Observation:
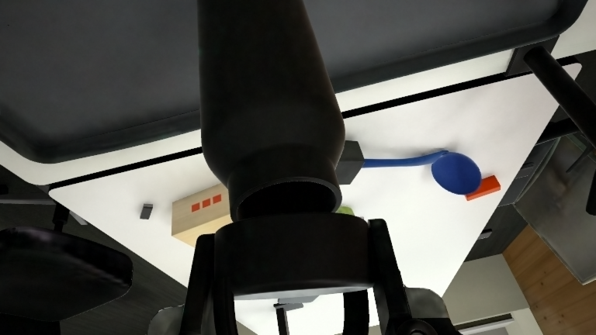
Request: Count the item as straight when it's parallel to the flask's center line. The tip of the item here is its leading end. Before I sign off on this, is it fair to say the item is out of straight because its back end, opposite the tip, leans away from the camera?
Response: Yes
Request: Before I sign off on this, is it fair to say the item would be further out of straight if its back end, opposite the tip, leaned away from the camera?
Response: Yes
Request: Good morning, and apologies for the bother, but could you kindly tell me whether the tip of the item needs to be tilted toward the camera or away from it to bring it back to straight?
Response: Away
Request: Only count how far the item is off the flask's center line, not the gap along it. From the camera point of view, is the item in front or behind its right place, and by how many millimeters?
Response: In front, 15.1 mm
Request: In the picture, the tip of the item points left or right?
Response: right
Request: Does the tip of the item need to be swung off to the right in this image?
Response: No.
